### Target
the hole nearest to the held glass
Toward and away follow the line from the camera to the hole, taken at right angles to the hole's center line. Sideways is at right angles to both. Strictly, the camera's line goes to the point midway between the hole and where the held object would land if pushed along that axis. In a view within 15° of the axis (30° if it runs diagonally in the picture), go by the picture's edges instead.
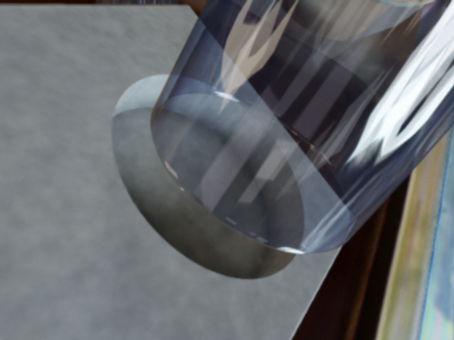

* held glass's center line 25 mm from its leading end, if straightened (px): (312, 118)
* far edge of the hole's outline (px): (267, 131)
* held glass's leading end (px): (258, 161)

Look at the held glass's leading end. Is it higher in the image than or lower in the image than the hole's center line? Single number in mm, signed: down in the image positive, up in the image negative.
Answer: 6.7

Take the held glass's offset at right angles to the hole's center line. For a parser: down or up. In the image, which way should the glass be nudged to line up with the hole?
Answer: up
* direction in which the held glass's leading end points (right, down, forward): [-0.46, 0.68, 0.57]
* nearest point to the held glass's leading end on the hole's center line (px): (242, 149)
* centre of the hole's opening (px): (222, 166)
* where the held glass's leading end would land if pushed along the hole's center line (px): (238, 178)
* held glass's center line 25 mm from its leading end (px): (298, 103)
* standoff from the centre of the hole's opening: 11.1 mm

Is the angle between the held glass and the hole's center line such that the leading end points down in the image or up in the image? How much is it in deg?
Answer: 14 degrees down

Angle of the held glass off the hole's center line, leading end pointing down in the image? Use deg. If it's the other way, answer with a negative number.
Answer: 14

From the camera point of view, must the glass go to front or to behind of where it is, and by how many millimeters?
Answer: To front, 2.7 mm
